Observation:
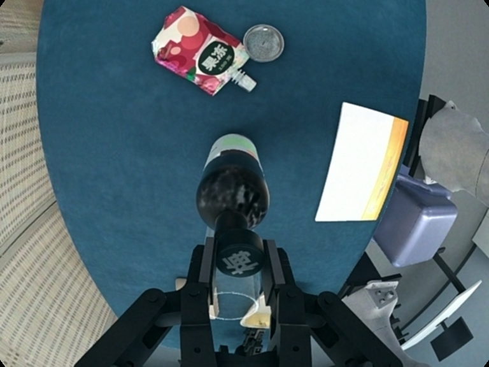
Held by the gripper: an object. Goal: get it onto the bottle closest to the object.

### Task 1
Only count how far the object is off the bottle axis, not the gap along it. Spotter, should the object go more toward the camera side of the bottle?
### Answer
No
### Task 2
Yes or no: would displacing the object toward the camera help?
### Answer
No
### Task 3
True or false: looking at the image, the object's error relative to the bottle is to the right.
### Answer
True
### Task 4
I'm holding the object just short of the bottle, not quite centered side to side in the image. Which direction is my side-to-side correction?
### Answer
Leftward.
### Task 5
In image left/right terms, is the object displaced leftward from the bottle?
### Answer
No
